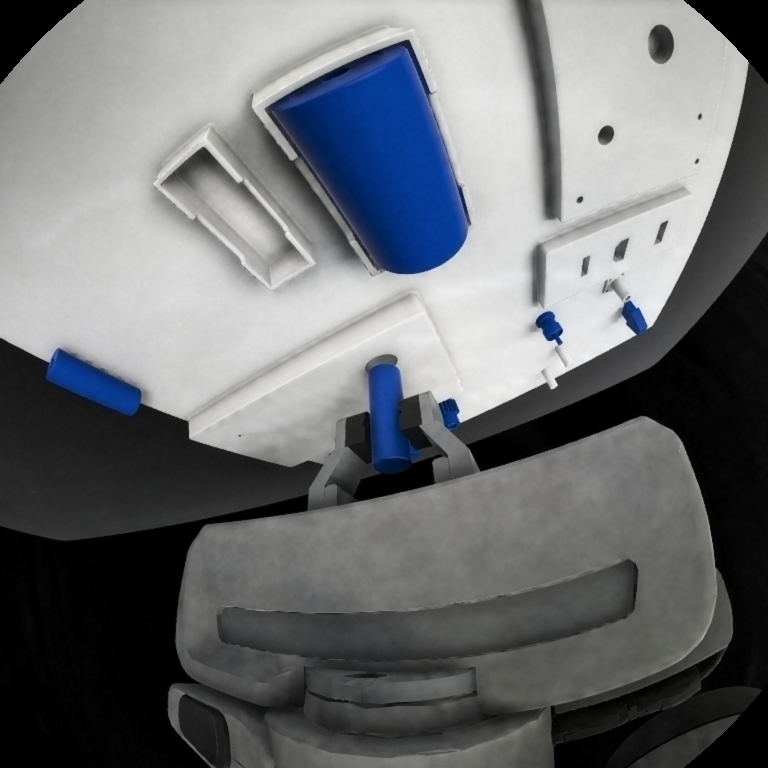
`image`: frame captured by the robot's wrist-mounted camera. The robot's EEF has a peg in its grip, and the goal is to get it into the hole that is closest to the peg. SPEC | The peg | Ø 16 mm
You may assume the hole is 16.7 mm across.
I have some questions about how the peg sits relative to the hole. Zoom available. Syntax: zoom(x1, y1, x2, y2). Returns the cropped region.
zoom(300, 320, 480, 500)
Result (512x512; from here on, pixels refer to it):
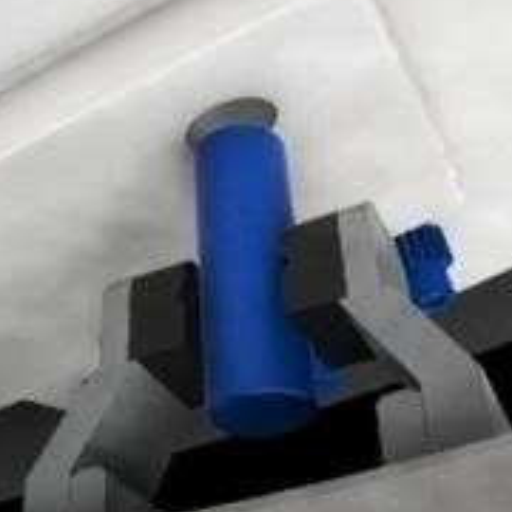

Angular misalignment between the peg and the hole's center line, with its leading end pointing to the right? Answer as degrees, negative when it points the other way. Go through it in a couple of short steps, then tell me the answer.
Leading end at (238, 154)
30 mm back along its center line: (252, 303)
If it were straight, that would be at (294, 310)
The difference has a component of 35.8 px to the left
At about 6.43 px/mm, that's 35.8 / 6.43 = 5.6 mm
Its back end leans asin(5.6 / 30) = 11° that way, so its leading end points to the right
Answer: 11

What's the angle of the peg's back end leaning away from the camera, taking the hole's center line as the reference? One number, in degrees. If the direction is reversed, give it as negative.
-12
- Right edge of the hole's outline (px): (277, 111)
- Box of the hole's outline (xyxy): [185, 98, 276, 154]
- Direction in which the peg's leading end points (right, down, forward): [-0.07, -0.78, 0.63]
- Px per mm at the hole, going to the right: 5.7
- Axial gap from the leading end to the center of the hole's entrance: 5.8 mm
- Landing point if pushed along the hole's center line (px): (229, 126)
